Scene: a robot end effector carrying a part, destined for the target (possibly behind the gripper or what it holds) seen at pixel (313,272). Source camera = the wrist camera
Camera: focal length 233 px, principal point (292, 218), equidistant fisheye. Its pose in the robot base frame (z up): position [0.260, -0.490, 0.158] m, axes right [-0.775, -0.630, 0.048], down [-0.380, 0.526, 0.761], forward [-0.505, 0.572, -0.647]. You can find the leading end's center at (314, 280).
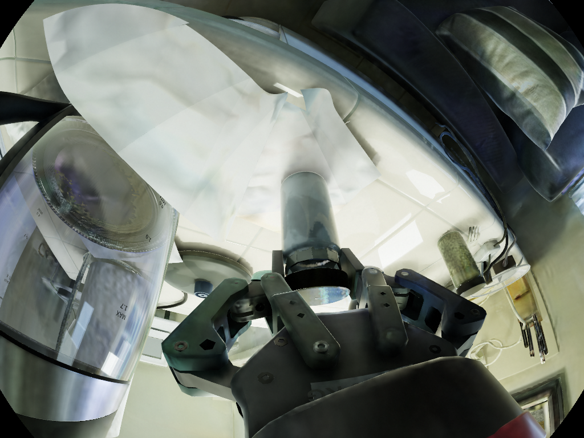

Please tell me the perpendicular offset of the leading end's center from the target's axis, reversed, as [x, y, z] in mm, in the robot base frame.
[0.1, 0.1, 0.0]

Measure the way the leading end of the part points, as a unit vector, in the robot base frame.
[0.06, -0.07, -1.00]

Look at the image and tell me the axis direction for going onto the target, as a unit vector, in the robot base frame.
[0.00, 0.00, -1.00]

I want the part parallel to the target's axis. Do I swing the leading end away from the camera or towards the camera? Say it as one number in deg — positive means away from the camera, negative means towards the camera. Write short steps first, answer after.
Leading end at (314, 280)
10 mm back along its center line: (316, 294)
If it were straight, that would be at (316, 294)
The difference has a component of 0.5 px away from the camera
At about 0.55 px/mm, that's 0.5 / 0.55 = 0.9 mm
Its tail end leans asin(0.9 / 10) = 5° that way, so its leading end points towards the camera
So: +5

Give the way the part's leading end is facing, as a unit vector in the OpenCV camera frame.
[-0.05, -0.82, 0.57]

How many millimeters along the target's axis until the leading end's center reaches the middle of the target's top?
6.0 mm

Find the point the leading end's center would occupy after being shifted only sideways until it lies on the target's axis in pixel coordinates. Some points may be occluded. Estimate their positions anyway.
(314, 280)

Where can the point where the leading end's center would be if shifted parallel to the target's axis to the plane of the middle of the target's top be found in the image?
(313, 272)
